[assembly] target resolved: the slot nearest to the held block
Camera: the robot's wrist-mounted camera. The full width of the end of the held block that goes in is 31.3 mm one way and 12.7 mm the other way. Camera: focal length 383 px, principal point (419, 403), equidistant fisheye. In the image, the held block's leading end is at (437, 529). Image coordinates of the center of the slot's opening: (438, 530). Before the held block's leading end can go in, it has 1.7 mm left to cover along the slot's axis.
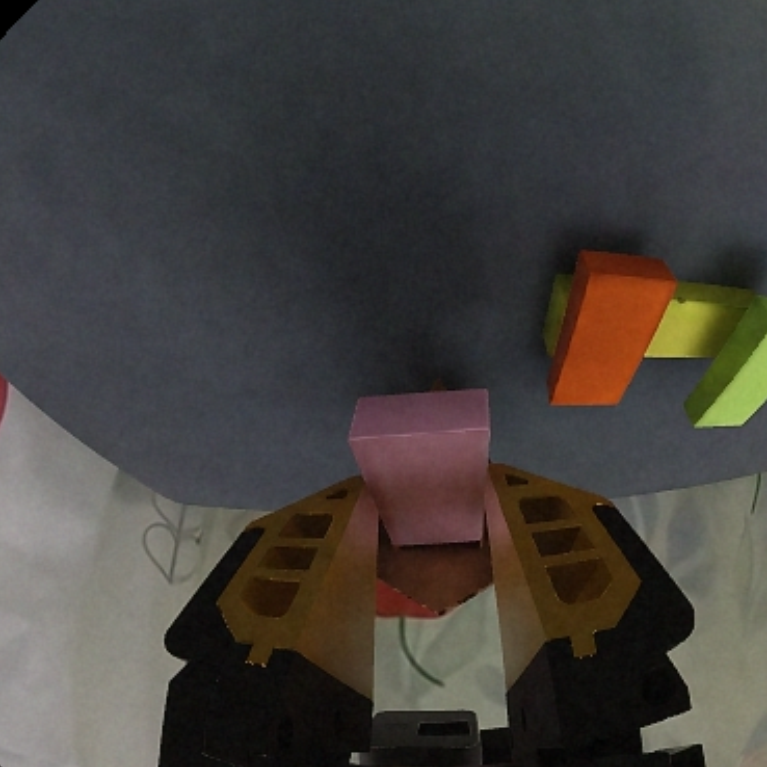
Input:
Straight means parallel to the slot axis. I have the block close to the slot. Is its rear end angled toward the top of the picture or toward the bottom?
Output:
Top
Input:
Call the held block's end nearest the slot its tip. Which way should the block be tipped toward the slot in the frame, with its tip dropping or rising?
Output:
rising
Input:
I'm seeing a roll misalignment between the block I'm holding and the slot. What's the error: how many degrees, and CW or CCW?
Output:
2.2° CCW
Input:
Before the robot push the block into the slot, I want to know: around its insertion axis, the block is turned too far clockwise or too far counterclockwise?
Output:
Too far counterclockwise
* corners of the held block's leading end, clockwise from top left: (394, 515), (480, 510), (483, 542), (393, 546)
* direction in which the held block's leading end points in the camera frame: [0.10, 0.68, 0.73]
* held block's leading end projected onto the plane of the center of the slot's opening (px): (437, 530)
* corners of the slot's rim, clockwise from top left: (393, 512), (483, 510), (484, 549), (392, 549)
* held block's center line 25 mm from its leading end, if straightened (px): (434, 508)
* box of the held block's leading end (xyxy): [393, 510, 483, 546]
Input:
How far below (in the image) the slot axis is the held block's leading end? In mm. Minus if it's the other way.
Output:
-0.2
